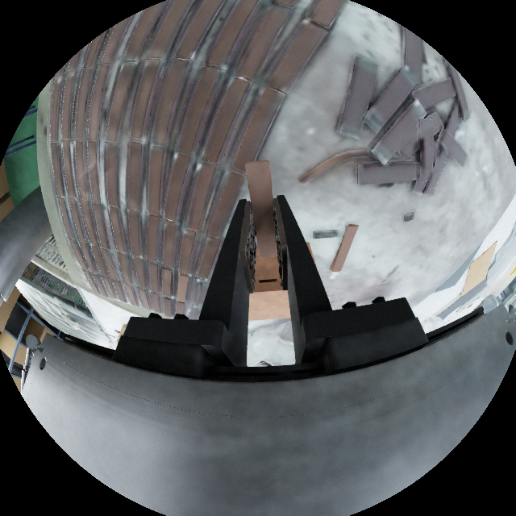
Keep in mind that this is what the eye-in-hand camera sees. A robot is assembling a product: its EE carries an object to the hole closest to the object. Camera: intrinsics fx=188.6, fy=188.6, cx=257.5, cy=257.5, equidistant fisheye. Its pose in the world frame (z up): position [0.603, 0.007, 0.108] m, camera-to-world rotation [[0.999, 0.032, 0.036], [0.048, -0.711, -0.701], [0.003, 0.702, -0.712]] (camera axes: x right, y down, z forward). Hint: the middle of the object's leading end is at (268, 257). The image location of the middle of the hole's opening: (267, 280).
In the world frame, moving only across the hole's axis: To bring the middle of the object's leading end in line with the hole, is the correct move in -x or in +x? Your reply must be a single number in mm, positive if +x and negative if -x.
-2.4
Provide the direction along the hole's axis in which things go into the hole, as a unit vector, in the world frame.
[0.16, -0.99, 0.00]
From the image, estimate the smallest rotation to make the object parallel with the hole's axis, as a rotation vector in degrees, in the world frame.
[0, 0, 0]
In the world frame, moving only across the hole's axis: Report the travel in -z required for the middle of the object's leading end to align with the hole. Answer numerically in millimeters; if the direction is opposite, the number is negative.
3.7
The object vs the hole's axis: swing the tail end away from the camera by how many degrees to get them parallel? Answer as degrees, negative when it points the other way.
0
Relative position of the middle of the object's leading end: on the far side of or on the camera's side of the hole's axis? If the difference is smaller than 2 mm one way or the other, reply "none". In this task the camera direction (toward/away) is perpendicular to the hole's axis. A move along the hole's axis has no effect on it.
camera's side
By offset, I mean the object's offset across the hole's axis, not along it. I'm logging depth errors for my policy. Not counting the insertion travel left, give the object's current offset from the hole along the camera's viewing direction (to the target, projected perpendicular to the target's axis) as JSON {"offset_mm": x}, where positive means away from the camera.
{"offset_mm": -3.8}
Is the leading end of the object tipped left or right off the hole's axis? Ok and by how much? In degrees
0°
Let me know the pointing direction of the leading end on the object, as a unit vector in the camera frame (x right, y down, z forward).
[0.11, 0.71, 0.69]
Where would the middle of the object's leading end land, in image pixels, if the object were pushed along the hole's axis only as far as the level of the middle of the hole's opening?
(271, 284)
